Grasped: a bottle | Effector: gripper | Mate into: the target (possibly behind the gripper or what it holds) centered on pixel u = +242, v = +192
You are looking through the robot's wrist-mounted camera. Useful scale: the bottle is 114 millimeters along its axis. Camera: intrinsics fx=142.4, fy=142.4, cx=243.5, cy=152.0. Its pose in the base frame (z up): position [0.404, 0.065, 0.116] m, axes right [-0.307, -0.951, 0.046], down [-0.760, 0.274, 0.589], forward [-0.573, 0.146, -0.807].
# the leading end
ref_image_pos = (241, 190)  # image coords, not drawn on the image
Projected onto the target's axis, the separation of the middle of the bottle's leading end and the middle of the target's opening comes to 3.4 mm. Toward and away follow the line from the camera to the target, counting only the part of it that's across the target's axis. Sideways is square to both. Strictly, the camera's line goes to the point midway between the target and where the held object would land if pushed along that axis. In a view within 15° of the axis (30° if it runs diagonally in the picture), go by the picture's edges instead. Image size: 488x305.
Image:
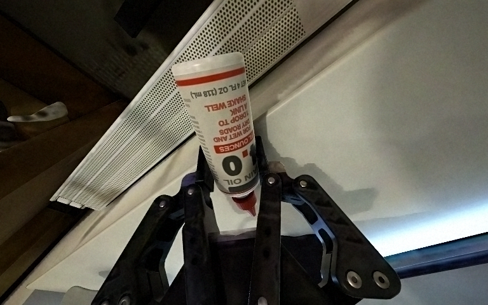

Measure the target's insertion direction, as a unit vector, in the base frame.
[-1.00, 0.00, 0.00]

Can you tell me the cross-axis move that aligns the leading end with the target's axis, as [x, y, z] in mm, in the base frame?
[0.0, -0.2, 0.1]

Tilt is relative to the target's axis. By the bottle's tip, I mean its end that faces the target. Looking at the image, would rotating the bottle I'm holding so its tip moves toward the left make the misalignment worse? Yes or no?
Yes

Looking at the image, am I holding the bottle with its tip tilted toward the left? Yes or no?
Yes

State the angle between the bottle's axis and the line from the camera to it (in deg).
42

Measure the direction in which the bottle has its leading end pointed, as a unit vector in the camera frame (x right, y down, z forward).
[0.16, 0.81, 0.56]

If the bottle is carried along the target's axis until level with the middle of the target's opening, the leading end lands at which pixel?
(242, 192)

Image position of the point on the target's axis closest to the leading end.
(241, 190)
